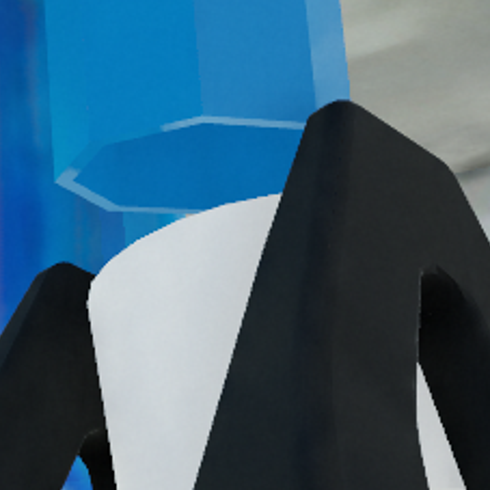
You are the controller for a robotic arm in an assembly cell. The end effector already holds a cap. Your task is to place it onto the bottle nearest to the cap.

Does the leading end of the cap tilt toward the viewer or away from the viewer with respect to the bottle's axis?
away
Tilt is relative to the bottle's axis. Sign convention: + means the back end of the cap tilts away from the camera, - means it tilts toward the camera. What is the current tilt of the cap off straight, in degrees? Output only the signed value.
-8.3
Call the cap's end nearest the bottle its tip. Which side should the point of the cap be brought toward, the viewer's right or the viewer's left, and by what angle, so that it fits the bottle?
The viewer's right, 5.9°
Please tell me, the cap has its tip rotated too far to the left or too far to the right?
Too far to the left.
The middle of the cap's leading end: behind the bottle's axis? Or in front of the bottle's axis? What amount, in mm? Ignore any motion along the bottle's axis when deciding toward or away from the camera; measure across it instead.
5.0 mm behind
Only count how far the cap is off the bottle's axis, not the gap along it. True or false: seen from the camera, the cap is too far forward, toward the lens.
False
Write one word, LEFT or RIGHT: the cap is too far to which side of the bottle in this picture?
RIGHT
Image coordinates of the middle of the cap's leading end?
(265, 275)
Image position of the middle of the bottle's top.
(206, 169)
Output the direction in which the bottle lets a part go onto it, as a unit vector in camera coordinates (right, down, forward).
[-0.08, -0.96, 0.27]
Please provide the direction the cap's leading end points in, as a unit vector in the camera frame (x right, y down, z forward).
[-0.18, -0.90, 0.41]
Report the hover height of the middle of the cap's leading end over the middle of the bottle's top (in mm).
8.3
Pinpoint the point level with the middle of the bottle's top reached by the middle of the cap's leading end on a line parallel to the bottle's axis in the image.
(256, 183)
